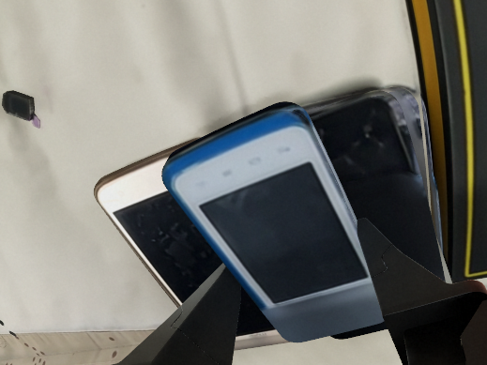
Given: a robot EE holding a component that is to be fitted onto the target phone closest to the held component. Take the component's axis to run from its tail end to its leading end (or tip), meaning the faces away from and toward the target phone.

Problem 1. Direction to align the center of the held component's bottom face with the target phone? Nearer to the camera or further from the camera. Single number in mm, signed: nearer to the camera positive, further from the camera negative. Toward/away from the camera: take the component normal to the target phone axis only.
-12

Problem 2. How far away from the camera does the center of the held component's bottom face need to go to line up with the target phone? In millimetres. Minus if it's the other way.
12

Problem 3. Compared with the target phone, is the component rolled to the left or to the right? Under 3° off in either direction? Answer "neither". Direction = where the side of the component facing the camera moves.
neither

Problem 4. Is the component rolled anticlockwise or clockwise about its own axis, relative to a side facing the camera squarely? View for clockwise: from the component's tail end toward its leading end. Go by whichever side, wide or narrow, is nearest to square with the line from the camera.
anticlockwise

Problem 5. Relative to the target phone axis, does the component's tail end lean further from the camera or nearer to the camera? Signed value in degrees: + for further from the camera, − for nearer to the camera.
0

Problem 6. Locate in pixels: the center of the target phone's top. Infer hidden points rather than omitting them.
(359, 248)

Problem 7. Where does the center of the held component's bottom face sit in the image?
(293, 240)

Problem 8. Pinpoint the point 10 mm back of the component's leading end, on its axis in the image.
(292, 255)

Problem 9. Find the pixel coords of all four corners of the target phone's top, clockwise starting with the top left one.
(217, 156), (396, 89), (451, 313), (332, 343)

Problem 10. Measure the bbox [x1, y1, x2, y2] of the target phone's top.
[217, 89, 451, 343]

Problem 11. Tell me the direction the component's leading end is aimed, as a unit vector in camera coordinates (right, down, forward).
[0.06, -0.69, 0.72]

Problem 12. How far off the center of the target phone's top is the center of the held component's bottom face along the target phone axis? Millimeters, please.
6 mm

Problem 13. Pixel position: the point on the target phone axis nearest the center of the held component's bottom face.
(360, 257)

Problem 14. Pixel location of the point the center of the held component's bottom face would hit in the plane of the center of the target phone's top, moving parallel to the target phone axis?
(293, 232)

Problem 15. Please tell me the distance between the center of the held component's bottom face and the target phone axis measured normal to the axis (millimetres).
33 mm
